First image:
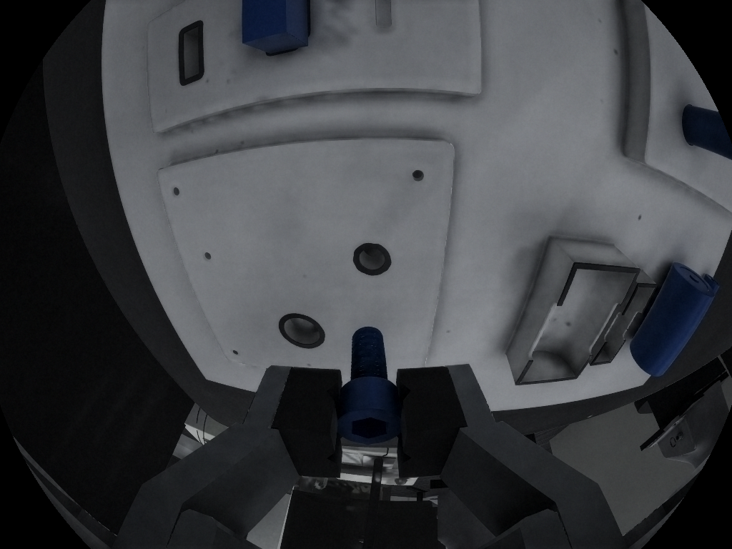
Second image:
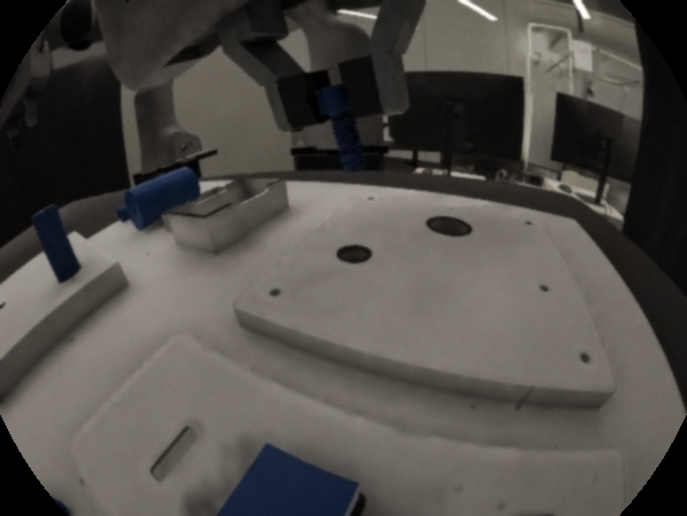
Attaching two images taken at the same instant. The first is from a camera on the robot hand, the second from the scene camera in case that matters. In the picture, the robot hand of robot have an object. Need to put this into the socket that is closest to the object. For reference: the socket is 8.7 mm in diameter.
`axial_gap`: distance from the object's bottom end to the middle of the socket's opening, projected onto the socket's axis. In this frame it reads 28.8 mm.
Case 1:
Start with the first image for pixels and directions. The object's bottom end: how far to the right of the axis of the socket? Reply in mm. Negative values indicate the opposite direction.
2.8
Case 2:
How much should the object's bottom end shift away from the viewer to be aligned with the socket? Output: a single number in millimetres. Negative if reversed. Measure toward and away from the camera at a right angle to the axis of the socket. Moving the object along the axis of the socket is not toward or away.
-7.0
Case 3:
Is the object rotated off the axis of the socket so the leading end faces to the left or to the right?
left
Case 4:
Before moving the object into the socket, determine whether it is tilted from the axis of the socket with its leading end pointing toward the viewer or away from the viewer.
away
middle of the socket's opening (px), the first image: (371,259)
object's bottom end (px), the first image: (367,337)
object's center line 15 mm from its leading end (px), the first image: (368,377)
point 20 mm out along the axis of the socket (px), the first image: (364,295)
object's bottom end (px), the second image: (354,168)
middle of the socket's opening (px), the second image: (354,253)
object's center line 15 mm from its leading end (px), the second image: (345,126)
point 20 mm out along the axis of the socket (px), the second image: (352,200)
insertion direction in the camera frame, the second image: [0.05, 0.85, 0.52]
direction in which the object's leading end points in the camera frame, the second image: [0.22, 0.78, 0.58]
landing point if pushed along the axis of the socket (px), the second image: (357,243)
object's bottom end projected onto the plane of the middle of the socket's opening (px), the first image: (376,278)
